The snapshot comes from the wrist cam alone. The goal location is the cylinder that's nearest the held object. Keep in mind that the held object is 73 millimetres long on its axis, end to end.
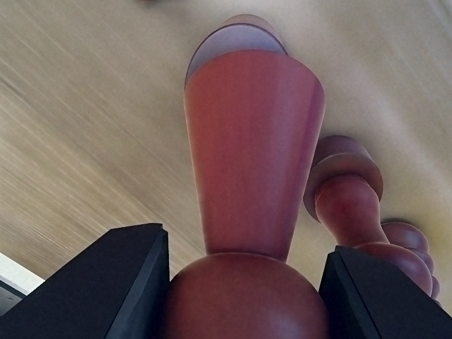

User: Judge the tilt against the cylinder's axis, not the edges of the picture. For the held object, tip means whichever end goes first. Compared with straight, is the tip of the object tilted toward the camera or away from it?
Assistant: The tip is tilted 26° toward the camera.

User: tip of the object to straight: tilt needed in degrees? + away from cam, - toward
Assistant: +26°

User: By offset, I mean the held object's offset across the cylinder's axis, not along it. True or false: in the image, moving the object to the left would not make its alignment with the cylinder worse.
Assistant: True

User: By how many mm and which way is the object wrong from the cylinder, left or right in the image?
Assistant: 4.2 mm right
